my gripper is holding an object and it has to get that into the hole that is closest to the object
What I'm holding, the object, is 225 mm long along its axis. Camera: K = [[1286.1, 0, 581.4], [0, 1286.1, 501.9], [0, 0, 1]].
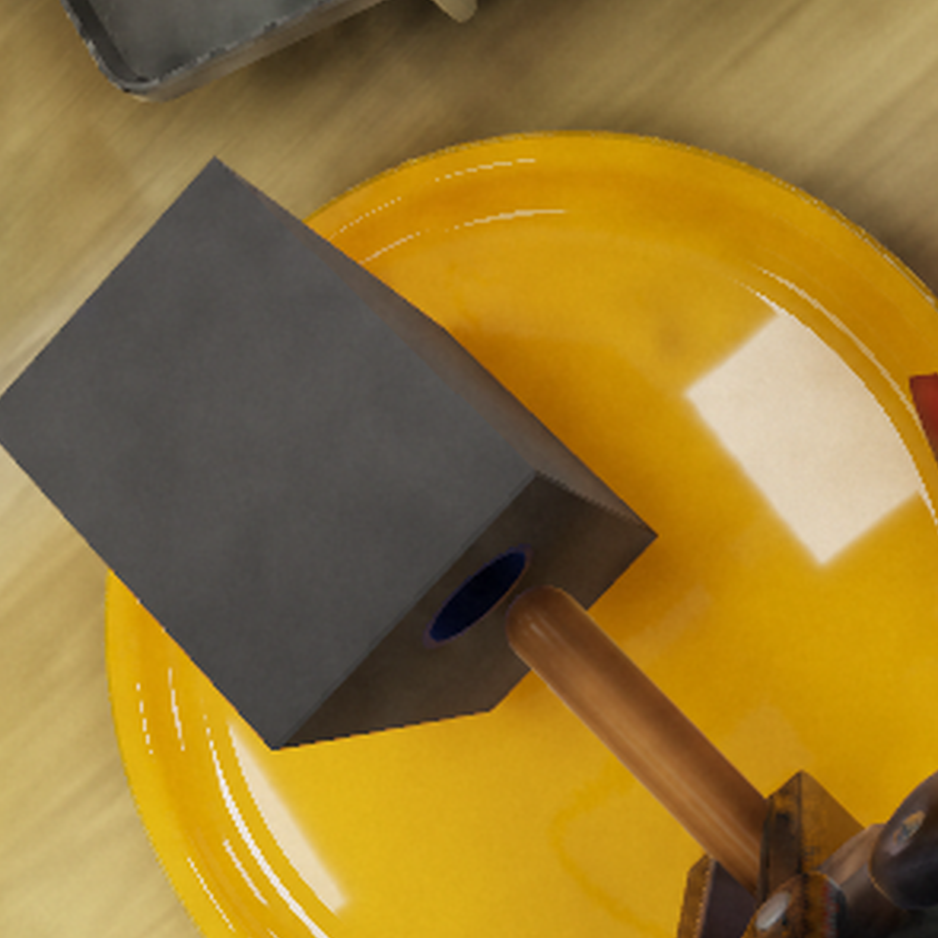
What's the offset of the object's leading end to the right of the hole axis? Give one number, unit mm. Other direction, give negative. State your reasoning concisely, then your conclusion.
Leading end at (517, 596), hole at (479, 596)
Gap along the axis ≈ 2.4 mm
Pushed straight in, it lands at (504, 584)
Its miss has a component of 26.9 px to the right
Scale that way ≈ 7.69 px/mm
Offset = 26.9 / 7.69 = 3.5 mm
Final answer: 3.5
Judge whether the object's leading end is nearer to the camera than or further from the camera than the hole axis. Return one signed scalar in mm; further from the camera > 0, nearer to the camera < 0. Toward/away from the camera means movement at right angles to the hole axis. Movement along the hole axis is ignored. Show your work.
Leading end at (517, 596), hole at (479, 596)
Gap along the axis ≈ 2.4 mm
Pushed straight in, it lands at (504, 584)
Its miss has a component of 8.8 px further from the camera
Scale that way ≈ 1.76 px/mm
Offset = 8.8 / 1.76 = 5.0 mm
Final answer: 5.0
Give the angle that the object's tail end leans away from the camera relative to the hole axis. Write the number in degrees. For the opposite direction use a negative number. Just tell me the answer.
8
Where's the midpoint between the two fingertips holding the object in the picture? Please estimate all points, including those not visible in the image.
(801, 868)
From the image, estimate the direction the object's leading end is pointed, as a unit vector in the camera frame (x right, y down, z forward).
[-0.70, -0.71, 0.10]
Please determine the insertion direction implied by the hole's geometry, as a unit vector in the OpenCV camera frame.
[-0.70, -0.68, 0.23]
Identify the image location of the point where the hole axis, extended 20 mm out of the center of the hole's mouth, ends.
(587, 708)
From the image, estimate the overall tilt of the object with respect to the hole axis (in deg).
8°
